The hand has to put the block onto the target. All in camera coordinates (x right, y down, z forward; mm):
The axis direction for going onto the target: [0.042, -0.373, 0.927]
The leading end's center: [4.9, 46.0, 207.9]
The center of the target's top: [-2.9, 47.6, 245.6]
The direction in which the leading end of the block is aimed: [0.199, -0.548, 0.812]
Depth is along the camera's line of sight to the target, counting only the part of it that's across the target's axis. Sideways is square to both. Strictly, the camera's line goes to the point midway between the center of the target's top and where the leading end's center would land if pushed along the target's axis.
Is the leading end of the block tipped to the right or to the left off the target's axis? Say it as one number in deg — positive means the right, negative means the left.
8

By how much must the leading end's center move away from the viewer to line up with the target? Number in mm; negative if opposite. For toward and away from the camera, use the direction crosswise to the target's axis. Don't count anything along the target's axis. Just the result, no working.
16

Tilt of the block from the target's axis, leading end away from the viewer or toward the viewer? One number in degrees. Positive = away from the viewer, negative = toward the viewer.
-12

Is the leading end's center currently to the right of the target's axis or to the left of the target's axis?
right
